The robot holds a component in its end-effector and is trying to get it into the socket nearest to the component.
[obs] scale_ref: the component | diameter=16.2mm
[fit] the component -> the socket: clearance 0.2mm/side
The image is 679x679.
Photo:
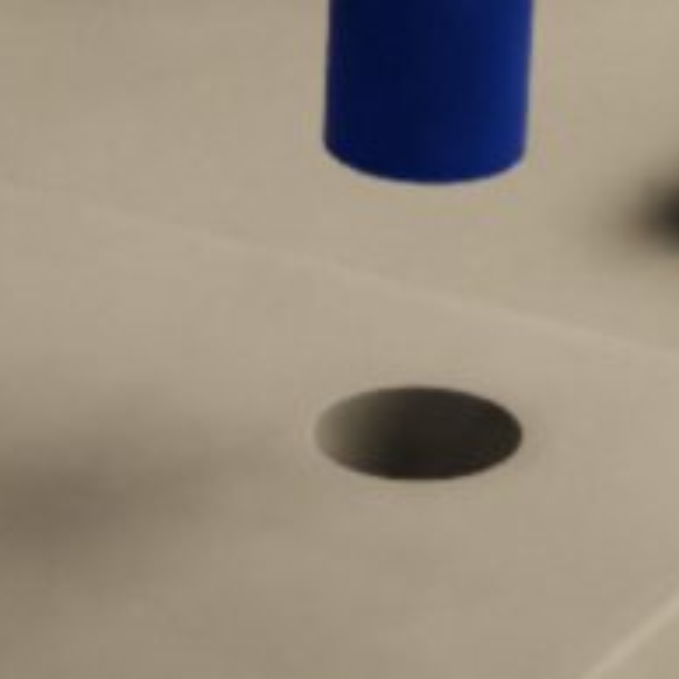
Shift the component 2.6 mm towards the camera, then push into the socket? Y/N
No. Tilt the component's rear end 4° towards the camera, pivoting on its bottom. Then make that move, and push it straight in.

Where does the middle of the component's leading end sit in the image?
[424, 150]

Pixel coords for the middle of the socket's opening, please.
[416, 432]

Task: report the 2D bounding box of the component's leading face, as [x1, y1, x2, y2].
[323, 113, 525, 187]

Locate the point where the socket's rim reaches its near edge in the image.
[415, 479]

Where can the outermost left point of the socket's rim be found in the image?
[311, 429]

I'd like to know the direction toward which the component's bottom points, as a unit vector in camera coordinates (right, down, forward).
[-0.04, 0.91, 0.42]

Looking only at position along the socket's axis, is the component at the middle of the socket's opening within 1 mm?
No

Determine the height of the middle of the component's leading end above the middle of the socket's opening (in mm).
23.8

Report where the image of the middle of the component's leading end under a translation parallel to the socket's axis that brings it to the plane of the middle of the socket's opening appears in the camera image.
[418, 417]
